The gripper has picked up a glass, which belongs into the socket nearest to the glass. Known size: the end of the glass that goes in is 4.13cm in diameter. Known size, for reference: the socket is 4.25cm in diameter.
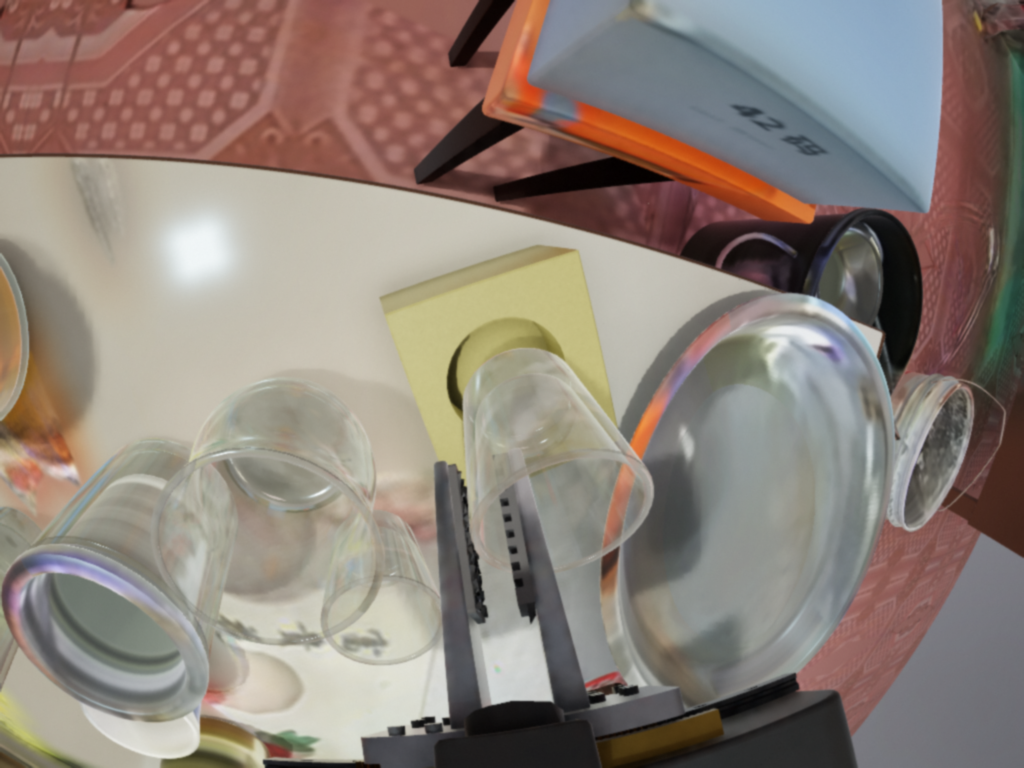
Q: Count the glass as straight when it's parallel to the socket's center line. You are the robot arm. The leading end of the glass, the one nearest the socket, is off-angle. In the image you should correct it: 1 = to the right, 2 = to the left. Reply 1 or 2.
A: 2

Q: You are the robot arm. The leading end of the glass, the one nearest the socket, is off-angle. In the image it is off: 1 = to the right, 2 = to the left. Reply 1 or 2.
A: 1

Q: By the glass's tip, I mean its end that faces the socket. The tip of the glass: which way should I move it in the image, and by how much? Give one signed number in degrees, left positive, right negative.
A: 4°

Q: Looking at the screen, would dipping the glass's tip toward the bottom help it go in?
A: Yes

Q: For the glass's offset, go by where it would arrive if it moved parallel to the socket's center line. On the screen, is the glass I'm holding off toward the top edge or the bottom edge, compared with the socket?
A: bottom

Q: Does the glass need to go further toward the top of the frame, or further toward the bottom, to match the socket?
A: Further toward the top

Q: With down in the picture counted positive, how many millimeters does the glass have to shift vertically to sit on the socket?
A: -3 mm

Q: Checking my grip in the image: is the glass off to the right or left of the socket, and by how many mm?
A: Right, 2 mm

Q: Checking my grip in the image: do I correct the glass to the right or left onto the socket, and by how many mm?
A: Left, 2 mm

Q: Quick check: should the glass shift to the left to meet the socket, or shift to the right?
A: It should shift to the left.
